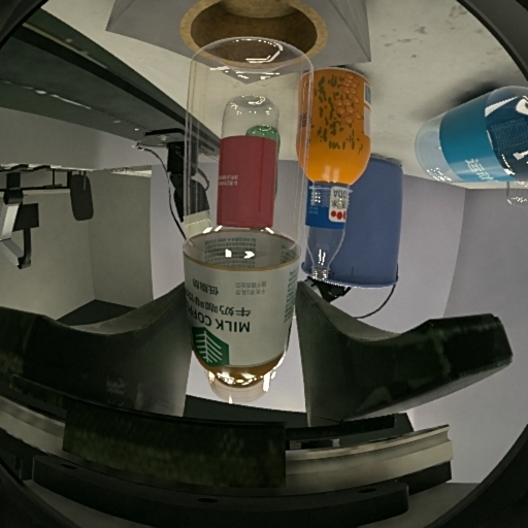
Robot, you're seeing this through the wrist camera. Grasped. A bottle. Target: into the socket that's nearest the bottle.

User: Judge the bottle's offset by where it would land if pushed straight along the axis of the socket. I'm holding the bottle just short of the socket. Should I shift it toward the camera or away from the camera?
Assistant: I should shift it away from the camera.
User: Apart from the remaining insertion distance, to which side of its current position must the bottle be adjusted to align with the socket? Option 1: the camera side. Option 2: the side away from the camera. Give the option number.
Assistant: 2
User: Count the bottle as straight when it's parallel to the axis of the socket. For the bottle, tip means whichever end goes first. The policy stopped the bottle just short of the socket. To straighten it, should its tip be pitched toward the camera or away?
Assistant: Its tip should be pitched away from the camera.
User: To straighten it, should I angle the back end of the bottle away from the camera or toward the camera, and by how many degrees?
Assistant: Toward the camera, 8.6 degrees
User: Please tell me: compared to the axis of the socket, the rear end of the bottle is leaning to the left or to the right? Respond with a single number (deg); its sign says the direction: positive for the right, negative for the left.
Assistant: 0.5
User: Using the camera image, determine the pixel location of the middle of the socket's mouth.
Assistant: [253, 36]
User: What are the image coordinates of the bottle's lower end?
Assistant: [252, 55]
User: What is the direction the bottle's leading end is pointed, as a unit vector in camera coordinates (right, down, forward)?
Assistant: [0.06, -0.92, -0.38]
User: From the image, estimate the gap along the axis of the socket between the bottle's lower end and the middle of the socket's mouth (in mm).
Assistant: 12.9 mm
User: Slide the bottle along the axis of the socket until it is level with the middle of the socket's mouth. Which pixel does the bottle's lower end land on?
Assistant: [254, 33]
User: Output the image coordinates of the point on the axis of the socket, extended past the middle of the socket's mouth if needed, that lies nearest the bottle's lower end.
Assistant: [251, 58]
